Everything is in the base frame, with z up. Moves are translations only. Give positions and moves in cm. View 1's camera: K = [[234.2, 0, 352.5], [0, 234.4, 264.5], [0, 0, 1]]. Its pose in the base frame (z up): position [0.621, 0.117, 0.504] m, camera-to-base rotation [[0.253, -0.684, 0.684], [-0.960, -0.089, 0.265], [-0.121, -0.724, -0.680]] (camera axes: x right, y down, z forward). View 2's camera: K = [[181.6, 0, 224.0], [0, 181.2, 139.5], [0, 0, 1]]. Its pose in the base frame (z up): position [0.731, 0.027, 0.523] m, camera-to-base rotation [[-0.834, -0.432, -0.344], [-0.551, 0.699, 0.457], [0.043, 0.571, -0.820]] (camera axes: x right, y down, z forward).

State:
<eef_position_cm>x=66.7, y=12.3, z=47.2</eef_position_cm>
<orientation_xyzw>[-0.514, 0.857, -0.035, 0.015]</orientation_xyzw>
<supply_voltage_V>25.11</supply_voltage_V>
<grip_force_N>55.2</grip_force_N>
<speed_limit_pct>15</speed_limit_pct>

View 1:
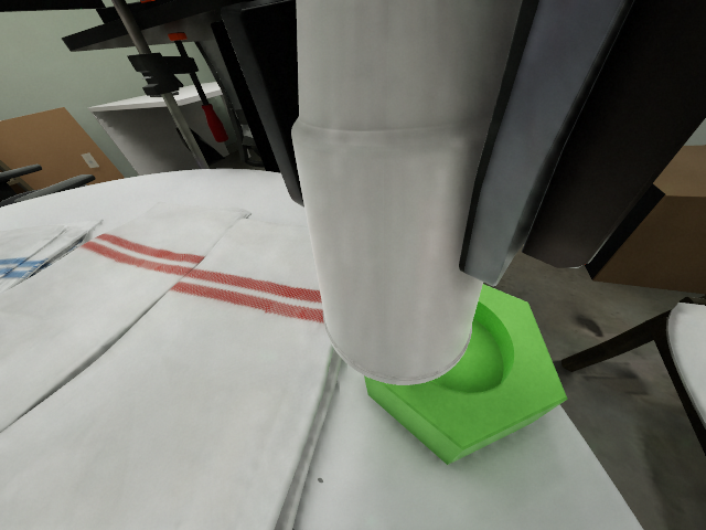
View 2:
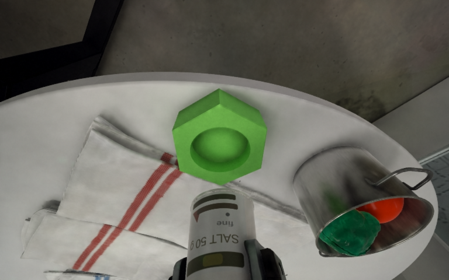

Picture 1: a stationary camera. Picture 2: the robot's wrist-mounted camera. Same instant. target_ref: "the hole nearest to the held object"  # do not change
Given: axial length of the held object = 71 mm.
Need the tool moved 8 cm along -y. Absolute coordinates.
x=66.7, y=4.3, z=47.2
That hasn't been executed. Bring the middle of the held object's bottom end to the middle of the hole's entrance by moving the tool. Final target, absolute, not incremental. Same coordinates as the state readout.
x=68.2, y=10.1, z=44.0
